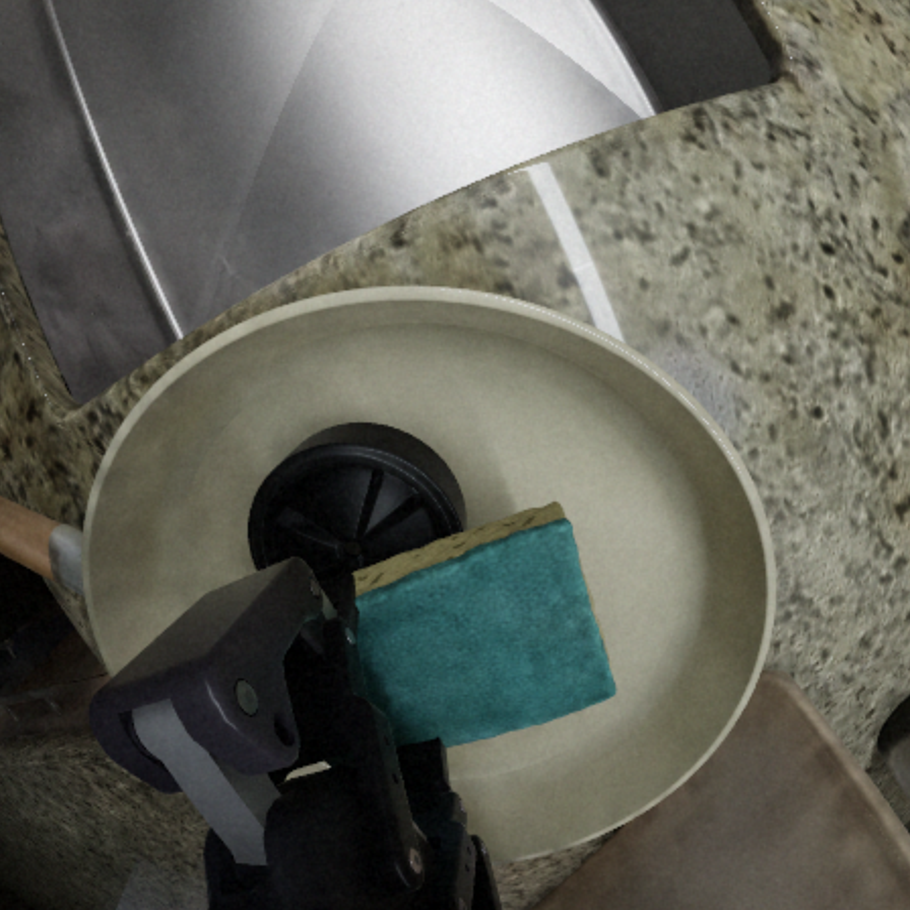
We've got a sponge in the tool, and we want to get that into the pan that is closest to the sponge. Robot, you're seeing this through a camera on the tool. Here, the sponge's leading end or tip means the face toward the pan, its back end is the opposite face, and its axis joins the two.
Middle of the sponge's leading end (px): (426, 640)
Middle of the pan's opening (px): (409, 692)
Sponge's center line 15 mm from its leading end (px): (422, 668)
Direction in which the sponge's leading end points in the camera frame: [0.12, -0.31, 0.94]
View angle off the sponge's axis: 38°
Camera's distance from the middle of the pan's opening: 20.8 cm
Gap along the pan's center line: 2.4 mm
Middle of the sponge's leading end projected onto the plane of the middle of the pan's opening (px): (426, 636)
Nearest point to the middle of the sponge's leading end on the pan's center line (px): (408, 696)
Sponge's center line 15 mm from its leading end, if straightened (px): (422, 668)

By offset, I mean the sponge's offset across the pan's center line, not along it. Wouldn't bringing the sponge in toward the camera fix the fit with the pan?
No

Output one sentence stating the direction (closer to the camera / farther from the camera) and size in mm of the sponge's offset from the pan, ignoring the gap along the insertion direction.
The sponge is 28.2 mm closer to the camera.

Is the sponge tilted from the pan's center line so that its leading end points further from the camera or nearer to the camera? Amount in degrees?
0°

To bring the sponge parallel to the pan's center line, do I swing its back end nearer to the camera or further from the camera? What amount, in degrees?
0°

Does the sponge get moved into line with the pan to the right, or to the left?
left

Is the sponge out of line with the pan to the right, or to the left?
right
